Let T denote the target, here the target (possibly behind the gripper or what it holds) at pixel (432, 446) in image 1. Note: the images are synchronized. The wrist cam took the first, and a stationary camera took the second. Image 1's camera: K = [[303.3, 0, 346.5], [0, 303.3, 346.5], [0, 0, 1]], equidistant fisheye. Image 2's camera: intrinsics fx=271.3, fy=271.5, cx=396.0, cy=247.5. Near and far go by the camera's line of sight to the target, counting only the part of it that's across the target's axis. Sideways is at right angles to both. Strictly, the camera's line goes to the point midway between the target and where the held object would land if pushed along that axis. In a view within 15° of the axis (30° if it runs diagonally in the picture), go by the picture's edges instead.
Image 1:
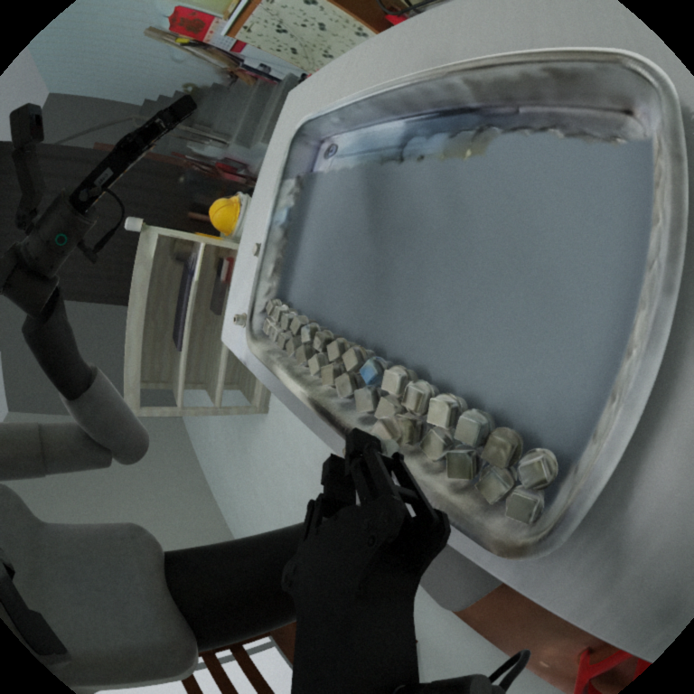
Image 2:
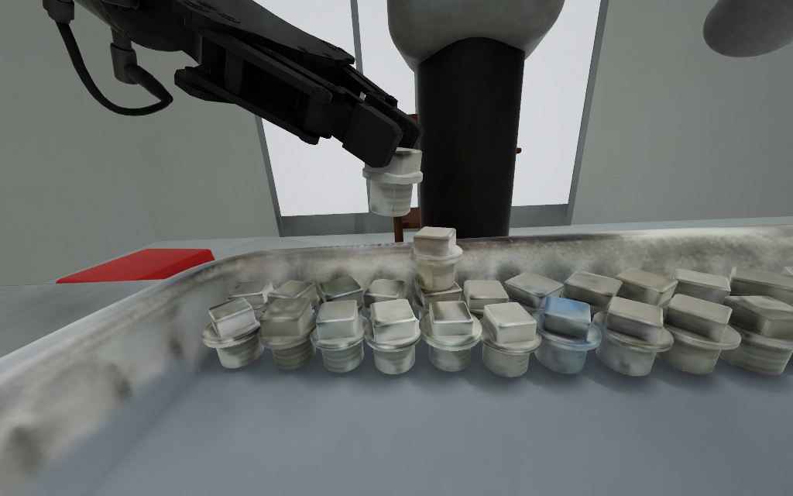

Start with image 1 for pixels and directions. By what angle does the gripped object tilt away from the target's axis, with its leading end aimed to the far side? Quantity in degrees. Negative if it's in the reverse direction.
-2

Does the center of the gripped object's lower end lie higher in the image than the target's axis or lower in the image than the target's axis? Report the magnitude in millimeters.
higher, 3.3 mm

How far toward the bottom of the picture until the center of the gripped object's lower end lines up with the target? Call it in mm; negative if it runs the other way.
3.3

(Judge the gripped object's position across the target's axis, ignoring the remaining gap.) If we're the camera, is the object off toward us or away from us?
away from us

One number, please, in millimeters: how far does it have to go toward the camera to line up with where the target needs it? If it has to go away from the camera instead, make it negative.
+3.4 mm

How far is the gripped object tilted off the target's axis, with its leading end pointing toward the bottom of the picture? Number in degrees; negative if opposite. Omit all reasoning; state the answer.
9

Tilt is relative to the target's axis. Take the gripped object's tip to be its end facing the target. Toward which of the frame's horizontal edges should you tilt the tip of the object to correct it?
Toward the top edge
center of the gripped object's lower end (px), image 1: [390, 454]
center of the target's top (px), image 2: [385, 285]
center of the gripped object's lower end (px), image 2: [389, 210]
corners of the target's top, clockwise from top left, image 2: [375, 276], [406, 279], [396, 296], [362, 292]
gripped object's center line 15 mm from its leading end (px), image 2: [392, 179]
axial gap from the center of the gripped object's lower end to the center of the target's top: 40.4 mm
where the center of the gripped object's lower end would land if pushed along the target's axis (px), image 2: [394, 285]
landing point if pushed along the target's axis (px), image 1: [427, 443]
